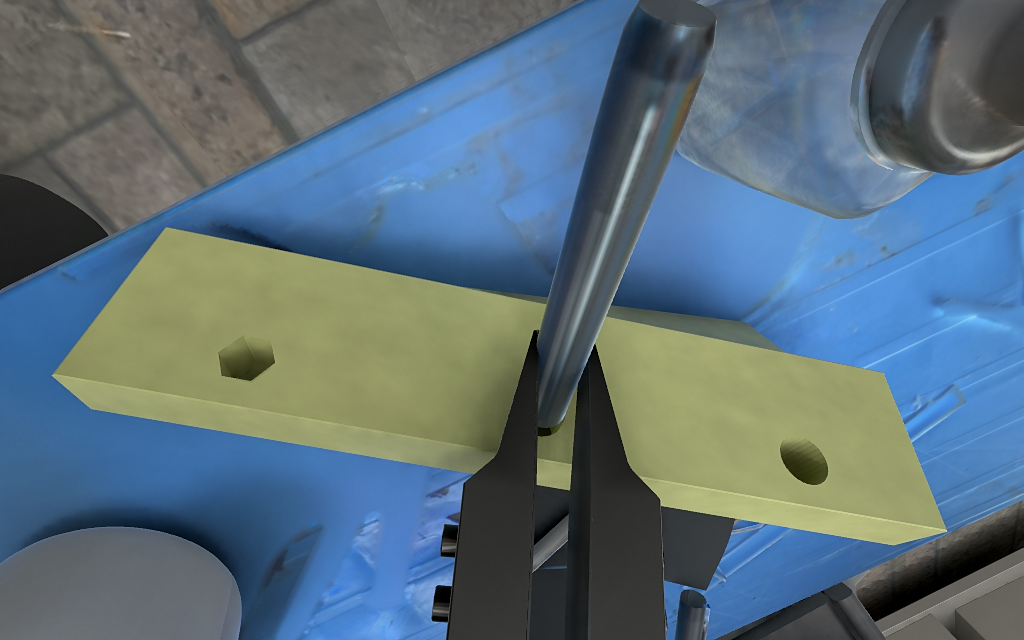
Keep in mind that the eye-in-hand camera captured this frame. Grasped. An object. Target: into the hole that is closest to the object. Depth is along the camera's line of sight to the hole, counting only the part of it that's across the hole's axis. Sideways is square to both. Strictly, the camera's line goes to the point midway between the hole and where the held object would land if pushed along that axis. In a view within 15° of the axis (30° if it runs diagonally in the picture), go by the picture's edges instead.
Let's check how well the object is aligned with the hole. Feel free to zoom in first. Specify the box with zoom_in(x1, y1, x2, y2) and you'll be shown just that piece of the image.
zoom_in(450, 260, 630, 440)
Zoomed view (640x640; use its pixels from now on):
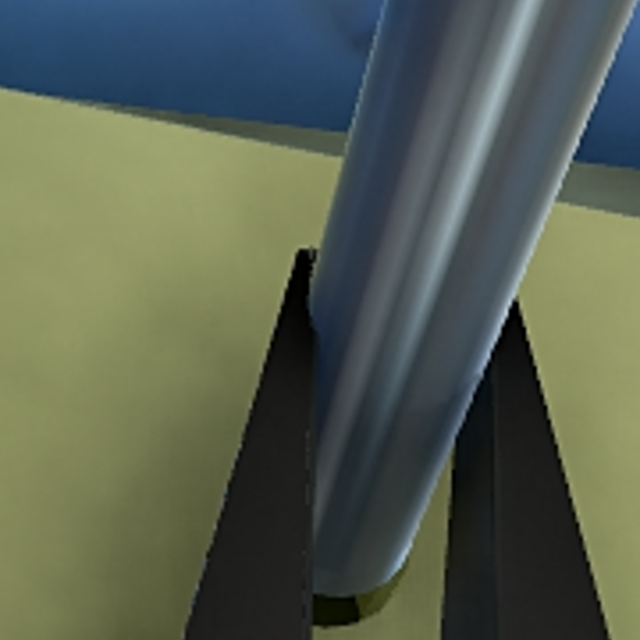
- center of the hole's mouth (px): (317, 537)
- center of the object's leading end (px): (331, 521)
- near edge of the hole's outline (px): (276, 614)
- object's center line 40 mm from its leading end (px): (453, 162)
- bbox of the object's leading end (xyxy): [250, 450, 412, 597]
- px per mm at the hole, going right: 13.8
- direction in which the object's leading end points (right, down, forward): [-0.11, 0.62, 0.78]
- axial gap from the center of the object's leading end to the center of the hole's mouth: 4 mm
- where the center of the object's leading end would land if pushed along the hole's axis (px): (319, 544)
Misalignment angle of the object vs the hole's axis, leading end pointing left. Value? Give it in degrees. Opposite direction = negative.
-5
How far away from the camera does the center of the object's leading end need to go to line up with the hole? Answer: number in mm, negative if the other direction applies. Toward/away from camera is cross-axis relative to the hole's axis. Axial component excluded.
0
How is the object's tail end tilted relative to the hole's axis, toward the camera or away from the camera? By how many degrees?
away, 1°
